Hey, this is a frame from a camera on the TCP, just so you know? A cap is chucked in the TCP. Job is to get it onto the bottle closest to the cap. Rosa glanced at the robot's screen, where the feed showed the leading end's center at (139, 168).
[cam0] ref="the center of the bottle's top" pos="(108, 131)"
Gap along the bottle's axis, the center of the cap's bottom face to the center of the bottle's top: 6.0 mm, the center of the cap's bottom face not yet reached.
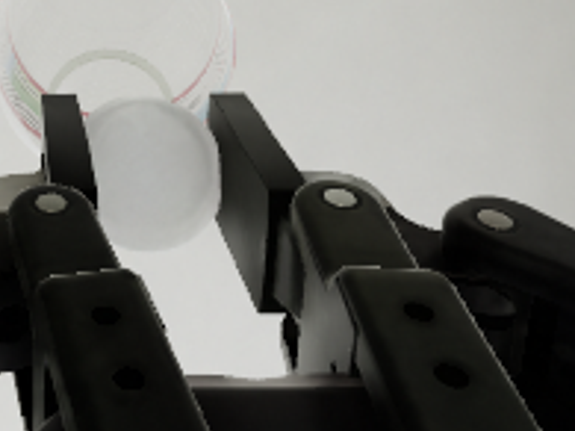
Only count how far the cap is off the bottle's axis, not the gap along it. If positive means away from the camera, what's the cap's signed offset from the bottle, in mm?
+5.0 mm
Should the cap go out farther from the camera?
No
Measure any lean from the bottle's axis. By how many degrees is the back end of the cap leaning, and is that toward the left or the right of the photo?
8.2°, toward the right.
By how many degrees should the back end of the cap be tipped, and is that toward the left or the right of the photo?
8.2°, toward the left.
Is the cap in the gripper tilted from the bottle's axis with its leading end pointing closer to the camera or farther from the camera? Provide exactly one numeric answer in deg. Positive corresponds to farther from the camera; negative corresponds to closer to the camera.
17.8
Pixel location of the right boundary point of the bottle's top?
(165, 132)
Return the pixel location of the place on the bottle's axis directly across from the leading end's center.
(108, 143)
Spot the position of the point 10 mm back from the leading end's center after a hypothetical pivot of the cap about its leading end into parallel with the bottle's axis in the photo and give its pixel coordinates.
(140, 192)
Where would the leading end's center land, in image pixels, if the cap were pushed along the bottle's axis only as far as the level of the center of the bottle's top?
(138, 156)
